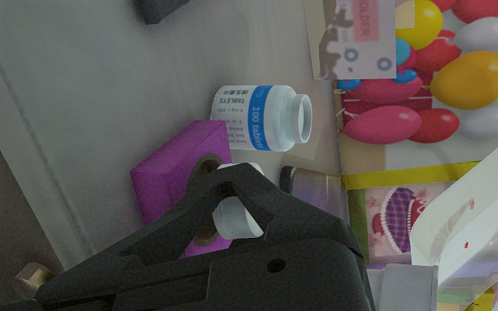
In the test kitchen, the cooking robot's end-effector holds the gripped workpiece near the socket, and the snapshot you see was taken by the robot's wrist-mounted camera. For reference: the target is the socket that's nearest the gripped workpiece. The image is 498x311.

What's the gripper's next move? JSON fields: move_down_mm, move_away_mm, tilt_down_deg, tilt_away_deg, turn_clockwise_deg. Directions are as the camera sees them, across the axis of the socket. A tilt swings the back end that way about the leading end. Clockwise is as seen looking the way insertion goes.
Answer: {"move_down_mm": -0.1, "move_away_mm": 2.1, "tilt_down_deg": 8, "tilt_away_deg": -2, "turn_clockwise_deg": 0}
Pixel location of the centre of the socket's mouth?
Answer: [209, 199]
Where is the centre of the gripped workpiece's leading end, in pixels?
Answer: [226, 201]
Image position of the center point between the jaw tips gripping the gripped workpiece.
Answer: [243, 203]
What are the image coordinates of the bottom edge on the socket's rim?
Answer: [204, 240]
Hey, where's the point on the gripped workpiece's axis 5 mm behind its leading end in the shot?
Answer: [239, 200]
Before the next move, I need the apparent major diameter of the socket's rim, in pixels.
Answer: 81 px
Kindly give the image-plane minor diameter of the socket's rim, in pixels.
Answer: 37 px
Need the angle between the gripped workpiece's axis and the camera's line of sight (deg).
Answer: 67°
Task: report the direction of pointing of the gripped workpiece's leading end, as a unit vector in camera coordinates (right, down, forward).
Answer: [-0.94, 0.09, 0.34]
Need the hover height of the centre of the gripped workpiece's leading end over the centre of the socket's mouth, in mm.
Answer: 9 mm
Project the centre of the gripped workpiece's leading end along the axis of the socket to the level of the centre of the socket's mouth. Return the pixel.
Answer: [206, 199]
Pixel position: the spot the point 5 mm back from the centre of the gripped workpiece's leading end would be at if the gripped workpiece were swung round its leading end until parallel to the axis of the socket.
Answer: [239, 202]
